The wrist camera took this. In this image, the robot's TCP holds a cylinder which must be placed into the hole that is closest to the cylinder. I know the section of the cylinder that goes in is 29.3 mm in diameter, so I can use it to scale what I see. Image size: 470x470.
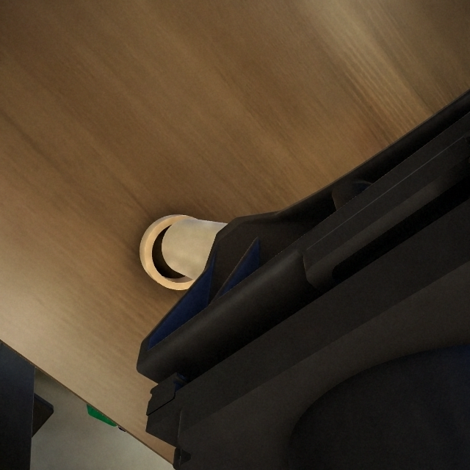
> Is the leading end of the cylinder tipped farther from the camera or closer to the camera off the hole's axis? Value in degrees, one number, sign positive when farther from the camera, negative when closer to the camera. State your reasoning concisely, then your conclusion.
If it were straight, the cylinder would be seen about 17° from end-on
It's seen about 22° from end-on
Its back end leans 22 - 17 = 5° farther from the camera, so its leading end points closer to the camera
=> -5
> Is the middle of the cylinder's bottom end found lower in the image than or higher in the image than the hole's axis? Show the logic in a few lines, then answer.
Leading end at (188, 246), hole at (182, 252)
Gap along the axis ≈ 6.6 mm
Pushed straight in, it lands at (184, 245)
Its miss has a component of 8.3 px up in the image
Scale that way ≈ 1.86 px/mm
Offset = 8.3 / 1.86 = 4.5 mm
=> higher
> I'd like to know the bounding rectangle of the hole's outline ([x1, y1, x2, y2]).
[152, 222, 210, 282]
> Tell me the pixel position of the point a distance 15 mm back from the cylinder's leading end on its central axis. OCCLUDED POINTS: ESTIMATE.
(198, 249)
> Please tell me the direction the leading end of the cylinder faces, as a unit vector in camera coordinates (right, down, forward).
[-0.44, -0.09, 0.89]
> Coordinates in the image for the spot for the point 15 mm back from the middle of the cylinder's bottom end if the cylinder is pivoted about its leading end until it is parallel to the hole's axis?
(196, 248)
